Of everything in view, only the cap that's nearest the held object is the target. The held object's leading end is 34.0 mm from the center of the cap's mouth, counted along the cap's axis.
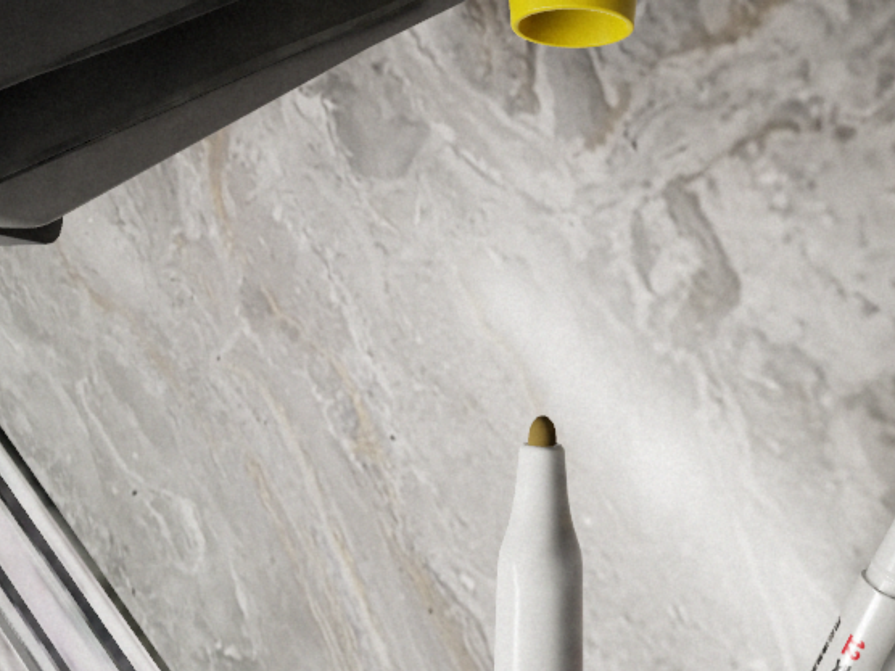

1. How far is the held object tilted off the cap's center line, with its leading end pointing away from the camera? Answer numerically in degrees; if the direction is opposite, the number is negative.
-1

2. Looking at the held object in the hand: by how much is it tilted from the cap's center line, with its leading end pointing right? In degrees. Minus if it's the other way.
1

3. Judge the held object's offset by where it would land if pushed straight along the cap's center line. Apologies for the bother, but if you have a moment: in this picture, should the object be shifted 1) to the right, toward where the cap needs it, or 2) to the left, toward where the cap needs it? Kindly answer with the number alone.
1

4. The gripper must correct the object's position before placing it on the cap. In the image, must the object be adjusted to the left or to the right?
To the right

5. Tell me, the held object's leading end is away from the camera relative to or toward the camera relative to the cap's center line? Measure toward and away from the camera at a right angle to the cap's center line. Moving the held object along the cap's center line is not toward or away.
toward

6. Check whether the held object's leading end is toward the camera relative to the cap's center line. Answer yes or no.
yes
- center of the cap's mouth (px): [572, 28]
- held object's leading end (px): [542, 415]
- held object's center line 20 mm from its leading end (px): [539, 627]
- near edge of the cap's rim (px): [573, 9]
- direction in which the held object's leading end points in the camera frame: [0.02, -0.99, -0.15]
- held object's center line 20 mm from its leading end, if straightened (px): [541, 629]
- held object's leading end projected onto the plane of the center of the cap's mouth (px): [544, 18]
